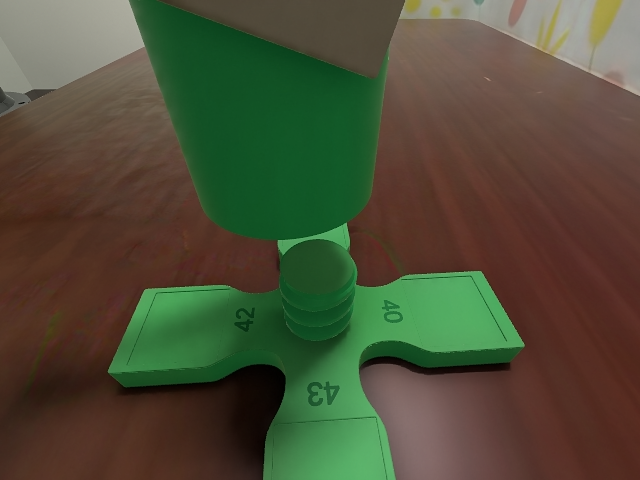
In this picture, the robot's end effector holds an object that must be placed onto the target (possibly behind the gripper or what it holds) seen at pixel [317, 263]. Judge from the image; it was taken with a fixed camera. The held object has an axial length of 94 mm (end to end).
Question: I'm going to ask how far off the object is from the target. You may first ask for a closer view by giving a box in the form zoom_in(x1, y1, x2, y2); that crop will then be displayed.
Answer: zoom_in(130, 0, 510, 380)
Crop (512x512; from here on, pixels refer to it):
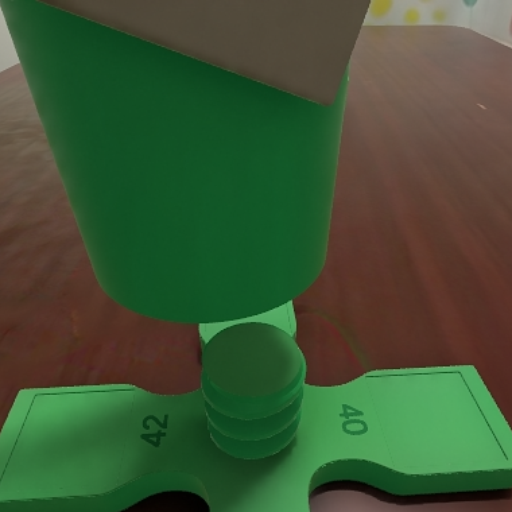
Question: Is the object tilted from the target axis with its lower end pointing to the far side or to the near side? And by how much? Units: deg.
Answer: 0 degrees
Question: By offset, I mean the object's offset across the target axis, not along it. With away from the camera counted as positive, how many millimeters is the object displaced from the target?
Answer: 6 mm
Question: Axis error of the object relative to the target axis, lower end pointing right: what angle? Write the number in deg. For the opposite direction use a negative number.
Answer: 0
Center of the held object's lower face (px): (211, 245)
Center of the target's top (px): (252, 355)
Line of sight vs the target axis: 42 degrees
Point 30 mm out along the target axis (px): (249, 234)
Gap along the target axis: 25 mm
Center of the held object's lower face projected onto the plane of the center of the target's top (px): (221, 338)
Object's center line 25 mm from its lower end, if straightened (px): (196, 95)
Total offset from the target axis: 9 mm
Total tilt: 0 degrees
